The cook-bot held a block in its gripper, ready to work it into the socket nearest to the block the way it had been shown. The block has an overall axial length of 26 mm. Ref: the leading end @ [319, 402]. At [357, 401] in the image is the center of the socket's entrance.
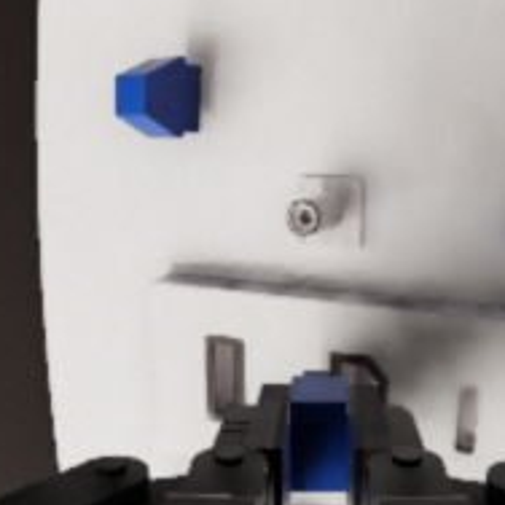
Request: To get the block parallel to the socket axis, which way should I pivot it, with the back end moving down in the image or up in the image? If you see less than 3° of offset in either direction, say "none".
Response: none
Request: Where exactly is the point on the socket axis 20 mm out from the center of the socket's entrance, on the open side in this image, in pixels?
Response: [324, 431]
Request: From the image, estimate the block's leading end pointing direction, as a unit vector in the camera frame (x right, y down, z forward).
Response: [0.03, -0.18, 0.98]
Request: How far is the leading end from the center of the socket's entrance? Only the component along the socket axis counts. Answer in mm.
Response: 5.2 mm
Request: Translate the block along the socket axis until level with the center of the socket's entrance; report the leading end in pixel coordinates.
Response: [327, 396]
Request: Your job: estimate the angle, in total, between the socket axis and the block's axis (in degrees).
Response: 23
